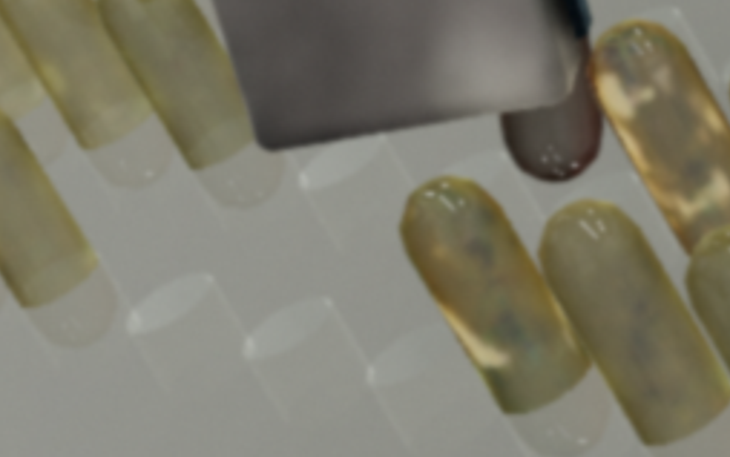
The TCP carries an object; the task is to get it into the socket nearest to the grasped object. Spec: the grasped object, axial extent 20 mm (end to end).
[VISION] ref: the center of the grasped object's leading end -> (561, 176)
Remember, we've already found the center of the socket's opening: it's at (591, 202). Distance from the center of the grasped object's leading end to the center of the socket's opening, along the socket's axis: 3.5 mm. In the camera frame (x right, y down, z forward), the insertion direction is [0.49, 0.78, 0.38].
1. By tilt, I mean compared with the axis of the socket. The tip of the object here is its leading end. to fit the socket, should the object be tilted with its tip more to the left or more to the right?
right
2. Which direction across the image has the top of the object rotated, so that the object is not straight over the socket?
Right
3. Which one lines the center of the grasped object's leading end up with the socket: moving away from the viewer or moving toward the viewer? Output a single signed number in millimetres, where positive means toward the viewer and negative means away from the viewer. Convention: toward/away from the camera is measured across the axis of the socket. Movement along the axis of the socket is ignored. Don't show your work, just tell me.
-2.4
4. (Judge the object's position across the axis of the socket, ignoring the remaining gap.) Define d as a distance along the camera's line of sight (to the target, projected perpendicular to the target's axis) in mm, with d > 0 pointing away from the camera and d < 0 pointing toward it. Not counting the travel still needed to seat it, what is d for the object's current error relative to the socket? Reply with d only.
-2.4
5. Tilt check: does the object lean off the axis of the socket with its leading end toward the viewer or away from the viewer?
Away
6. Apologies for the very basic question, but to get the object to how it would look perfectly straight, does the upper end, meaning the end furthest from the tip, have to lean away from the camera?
Yes
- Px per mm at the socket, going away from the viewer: 6.2
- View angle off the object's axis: 62.1 degrees
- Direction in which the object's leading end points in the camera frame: [0.18, 0.85, 0.50]
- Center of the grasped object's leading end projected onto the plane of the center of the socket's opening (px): (588, 221)
